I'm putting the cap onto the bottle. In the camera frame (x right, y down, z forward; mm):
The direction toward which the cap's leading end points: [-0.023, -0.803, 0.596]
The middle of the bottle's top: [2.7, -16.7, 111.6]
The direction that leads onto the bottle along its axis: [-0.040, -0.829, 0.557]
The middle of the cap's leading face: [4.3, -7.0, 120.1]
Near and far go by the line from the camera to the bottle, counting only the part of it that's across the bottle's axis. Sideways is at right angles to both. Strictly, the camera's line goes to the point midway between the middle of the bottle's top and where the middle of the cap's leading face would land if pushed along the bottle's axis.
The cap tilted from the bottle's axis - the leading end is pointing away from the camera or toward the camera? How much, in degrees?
away, 3°
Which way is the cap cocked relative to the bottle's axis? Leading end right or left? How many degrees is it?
right, 1°
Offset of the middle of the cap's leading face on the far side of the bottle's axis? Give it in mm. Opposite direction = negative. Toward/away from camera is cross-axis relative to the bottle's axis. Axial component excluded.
+12.5
